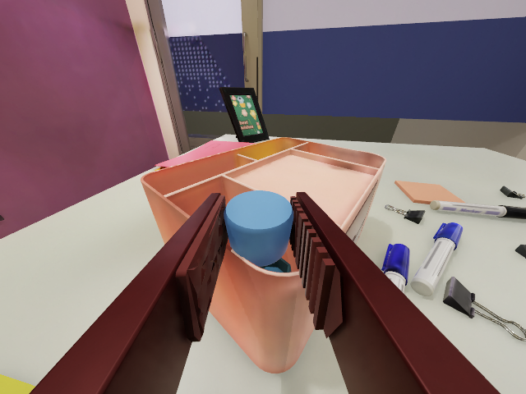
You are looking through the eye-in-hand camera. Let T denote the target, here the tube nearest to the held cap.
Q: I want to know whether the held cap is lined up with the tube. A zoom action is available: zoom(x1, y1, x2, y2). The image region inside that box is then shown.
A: zoom(180, 200, 310, 330)
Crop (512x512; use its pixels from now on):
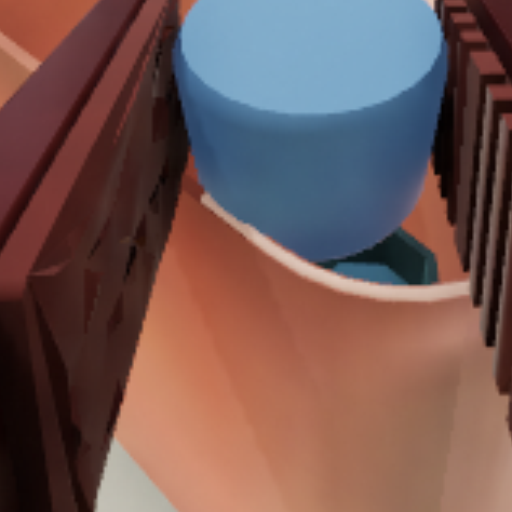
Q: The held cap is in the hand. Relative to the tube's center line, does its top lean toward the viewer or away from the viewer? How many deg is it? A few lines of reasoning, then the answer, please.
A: Leading end at [312, 172]
20 mm back along its center line: [311, 33]
If it were straight, that would be at [312, 30]
The difference has a component of 2.9 px toward the viewer
At about 5.61 px/mm, that's 2.9 / 5.61 = 0.5 mm
Its top leans asin(0.5 / 20) = 1° that way, so its leading end points away from the viewer
So: 1° toward
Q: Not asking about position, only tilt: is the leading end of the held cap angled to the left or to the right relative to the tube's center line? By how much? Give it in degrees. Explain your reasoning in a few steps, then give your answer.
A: Leading end at [312, 172]
20 mm back along its center line: [311, 33]
If it were straight, that would be at [312, 30]
The difference has a component of 0.8 px to the left
At about 9.82 px/mm, that's 0.8 / 9.82 = 0.1 mm
Its top leans asin(0.1 / 20) = 0° that way
So: 0°
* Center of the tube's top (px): [366, 277]
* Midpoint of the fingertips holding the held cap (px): [311, 63]
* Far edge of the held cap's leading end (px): [318, 98]
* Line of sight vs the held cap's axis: 43°
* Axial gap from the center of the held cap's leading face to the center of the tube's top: 19.7 mm
